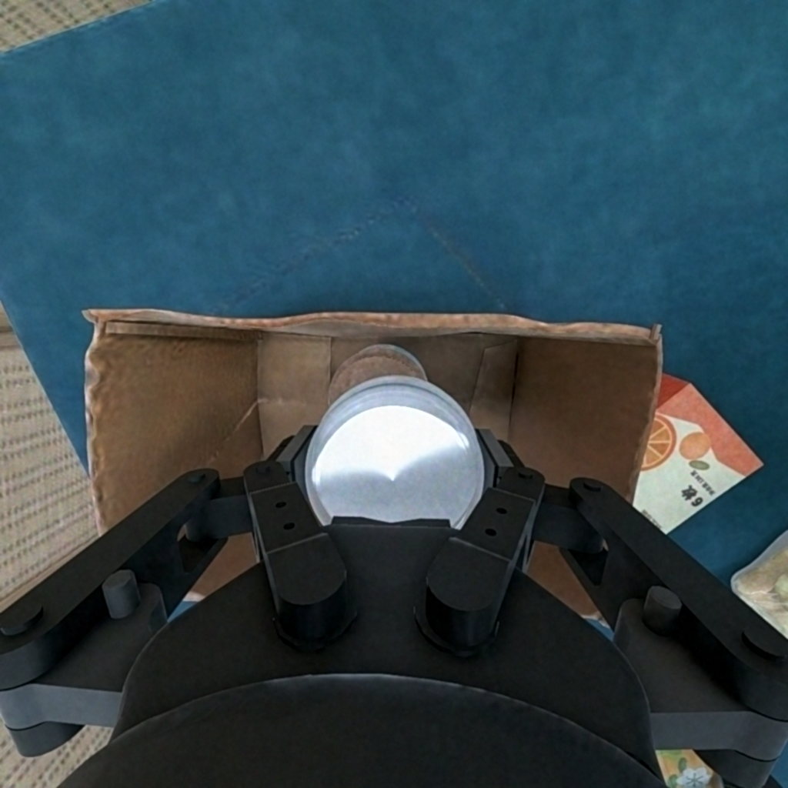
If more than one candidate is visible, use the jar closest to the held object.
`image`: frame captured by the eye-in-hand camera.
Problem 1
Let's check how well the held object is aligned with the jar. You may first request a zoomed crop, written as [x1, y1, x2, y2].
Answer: [240, 300, 520, 580]
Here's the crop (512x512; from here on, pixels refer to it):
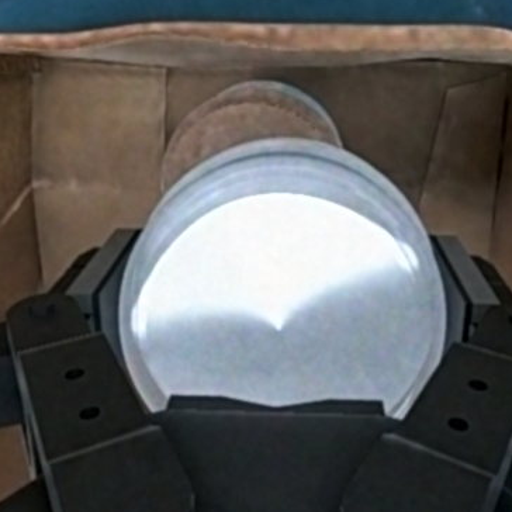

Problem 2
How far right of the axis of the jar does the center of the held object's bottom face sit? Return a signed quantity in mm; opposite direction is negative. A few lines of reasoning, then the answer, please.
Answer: Leading end at [285, 277], jar at [251, 193]
Gap along the axis ≈ 57.4 mm
Pushed straight on, it lands at [290, 214]
Its miss has a component of 41.8 px right
Scale that way ≈ 2.91 px/mm
Offset = 41.8 / 2.91 = 14.4 mm
Final answer: 14.4

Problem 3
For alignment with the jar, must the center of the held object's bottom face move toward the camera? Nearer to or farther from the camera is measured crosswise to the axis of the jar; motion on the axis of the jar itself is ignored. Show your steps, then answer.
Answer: Leading end at [285, 277], jar at [251, 193]
Gap along the axis ≈ 57.4 mm
Pushed straight on, it lands at [290, 214]
Its miss has a component of 13.4 px away from the camera
Scale that way ≈ 2.81 px/mm
Offset = 13.4 / 2.81 = 4.8 mm
Final answer: Yes

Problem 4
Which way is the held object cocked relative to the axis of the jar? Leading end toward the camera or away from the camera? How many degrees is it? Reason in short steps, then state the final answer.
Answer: Leading end at [285, 277]
30 mm back along its center line: [281, 317]
If it were straight, that would be at [280, 333]
The difference has a component of 15.4 px toward the camera
At about 4.53 px/mm, that's 15.4 / 4.53 = 3.4 mm
Its rear end leans asin(3.4 / 30) = 7° that way, so its leading end points away from the camera
Final answer: 7° away

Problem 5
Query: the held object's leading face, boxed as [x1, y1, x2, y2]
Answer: [146, 137, 426, 412]

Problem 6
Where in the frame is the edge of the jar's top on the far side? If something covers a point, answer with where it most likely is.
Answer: [235, 276]

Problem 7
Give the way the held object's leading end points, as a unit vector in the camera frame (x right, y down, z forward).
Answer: [0.03, -0.09, 0.99]
